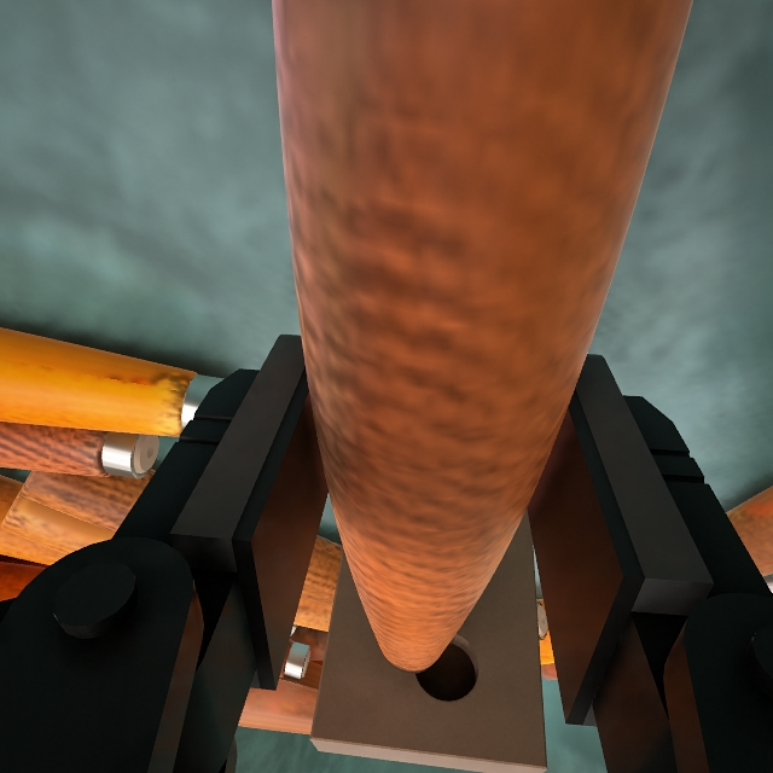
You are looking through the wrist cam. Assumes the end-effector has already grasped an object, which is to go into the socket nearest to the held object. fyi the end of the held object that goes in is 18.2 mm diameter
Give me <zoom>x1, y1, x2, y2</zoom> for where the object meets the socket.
<zoom>290, 500, 540, 750</zoom>
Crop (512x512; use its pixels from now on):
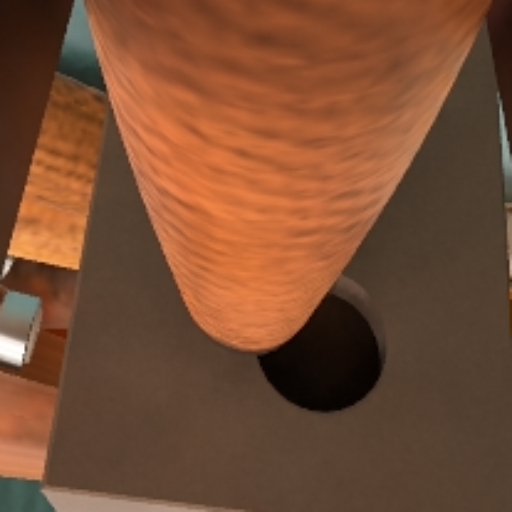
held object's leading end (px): [247, 293]
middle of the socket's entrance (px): [320, 338]
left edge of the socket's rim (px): [254, 327]
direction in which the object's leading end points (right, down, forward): [0.01, 0.60, 0.80]
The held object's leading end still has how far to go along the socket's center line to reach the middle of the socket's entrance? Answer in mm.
Can't tell exactly when looking along the axis: probably 0 to 19 mm. A look from the side would settle it.
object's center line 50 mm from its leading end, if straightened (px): [250, 160]
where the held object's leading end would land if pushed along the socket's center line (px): [247, 300]
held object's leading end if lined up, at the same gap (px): [321, 331]
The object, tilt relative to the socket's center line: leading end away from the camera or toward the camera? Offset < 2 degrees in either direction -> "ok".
away
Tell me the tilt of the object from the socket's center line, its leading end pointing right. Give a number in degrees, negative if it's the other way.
-2
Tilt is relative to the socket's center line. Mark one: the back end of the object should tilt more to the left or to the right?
left
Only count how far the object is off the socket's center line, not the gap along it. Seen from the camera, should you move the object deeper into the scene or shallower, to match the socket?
Shallower
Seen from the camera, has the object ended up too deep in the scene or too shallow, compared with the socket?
Too deep
